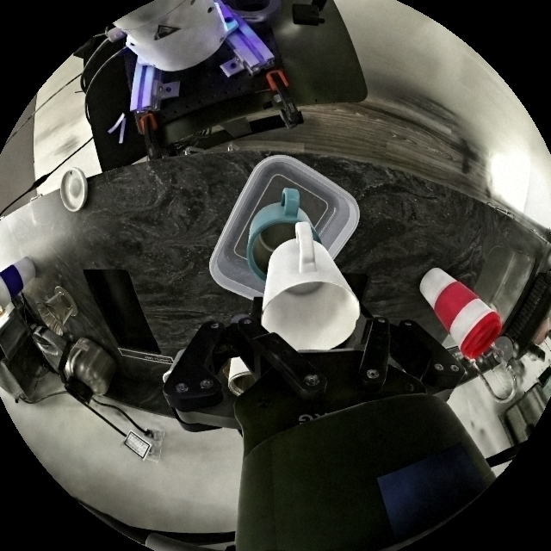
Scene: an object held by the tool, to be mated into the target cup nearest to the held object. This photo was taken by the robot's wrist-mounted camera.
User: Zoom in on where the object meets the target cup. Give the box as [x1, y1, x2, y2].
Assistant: [170, 180, 360, 370]
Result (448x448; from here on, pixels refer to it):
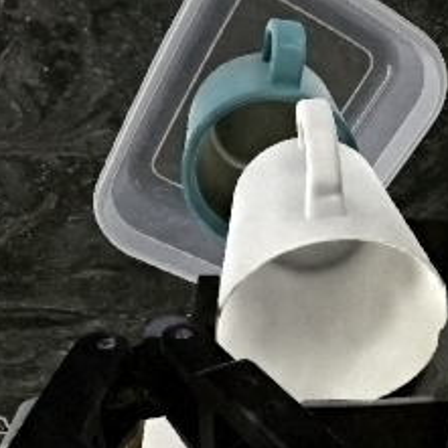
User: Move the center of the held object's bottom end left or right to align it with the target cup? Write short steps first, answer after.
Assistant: Leading end at [307, 205], target cup at [272, 178]
Gap along the axis ≈ 10.3 mm
Pushed straight in, it lands at [304, 195]
Its miss has a component of 27.5 px right
Scale that way ≈ 2.21 px/mm
Offset = 27.5 / 2.21 = 12.4 mm
Answer: left
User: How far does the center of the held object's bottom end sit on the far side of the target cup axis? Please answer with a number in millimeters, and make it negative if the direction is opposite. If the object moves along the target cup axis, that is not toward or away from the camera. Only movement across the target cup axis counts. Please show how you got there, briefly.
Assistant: Leading end at [307, 205], target cup at [272, 178]
Gap along the axis ≈ 10.3 mm
Pushed straight in, it lands at [304, 195]
Its miss has a component of 23.5 px farther from the camera
Scale that way ≈ 1.98 px/mm
Offset = 23.5 / 1.98 = 11.9 mm
Answer: 11.9
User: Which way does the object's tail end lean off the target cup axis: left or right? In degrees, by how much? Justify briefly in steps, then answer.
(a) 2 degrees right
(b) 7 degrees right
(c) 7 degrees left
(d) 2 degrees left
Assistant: Leading end at [307, 205]
50 mm back along its center line: [321, 273]
If it were straight, that would be at [326, 273]
The difference has a component of 4.4 px left
At about 2.83 px/mm, that's 4.4 / 2.83 = 1.6 mm
Its tail end leans asin(1.6 / 50) = 2° that way, so its leading end points right
Answer: d
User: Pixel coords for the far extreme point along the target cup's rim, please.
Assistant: [288, 246]
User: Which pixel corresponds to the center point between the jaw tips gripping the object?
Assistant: [320, 292]
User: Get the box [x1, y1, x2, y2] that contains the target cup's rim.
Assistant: [188, 98, 354, 248]
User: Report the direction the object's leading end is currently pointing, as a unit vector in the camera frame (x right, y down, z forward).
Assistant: [0.00, -0.51, 0.86]
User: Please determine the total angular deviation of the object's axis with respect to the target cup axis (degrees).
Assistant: 2 degrees
